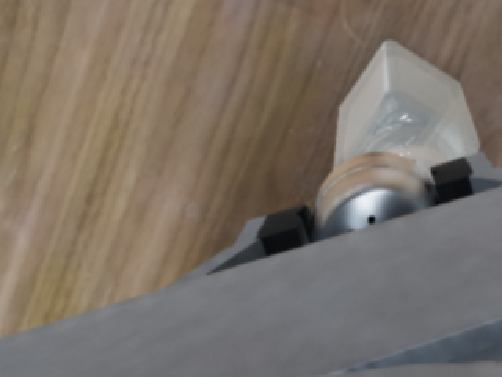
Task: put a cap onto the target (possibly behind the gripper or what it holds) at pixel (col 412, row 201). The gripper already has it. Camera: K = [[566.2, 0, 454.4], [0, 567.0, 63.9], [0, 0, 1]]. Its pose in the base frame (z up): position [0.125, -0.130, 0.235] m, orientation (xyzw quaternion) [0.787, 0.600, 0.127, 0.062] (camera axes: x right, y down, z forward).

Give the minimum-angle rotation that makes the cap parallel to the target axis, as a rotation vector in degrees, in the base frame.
[2, 7, 0]

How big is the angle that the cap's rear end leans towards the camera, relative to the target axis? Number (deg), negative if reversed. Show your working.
Leading end at (378, 211)
10 mm back along its center line: (378, 227)
If it were straight, that would be at (377, 232)
The difference has a component of 4.6 px closer to the camera
At about 3.63 px/mm, that's 4.6 / 3.63 = 1.3 mm
Its rear end leans asin(1.3 / 10) = 7° that way, so its leading end points farther from the camera
Final answer: 7

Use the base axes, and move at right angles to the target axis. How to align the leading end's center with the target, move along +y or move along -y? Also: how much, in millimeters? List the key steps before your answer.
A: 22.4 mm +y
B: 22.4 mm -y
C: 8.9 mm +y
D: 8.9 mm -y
Move right ≈ 9.3 mm, along [0.23, 0.97, 0.00]
Move farther from the camera ≈ 0.6 mm, along [0.97, -0.23, 0.00]
y: 9.3 × 0.97 + 0.6 × -0.23 = 8.9 mm
Final answer: C

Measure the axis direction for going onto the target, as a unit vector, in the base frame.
[0.00, 0.00, -1.00]

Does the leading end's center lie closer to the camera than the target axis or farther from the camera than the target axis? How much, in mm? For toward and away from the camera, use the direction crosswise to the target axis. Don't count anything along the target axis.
Closer, 0.6 mm
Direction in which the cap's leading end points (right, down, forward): [-0.14, -0.12, 0.98]
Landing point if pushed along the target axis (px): (378, 202)
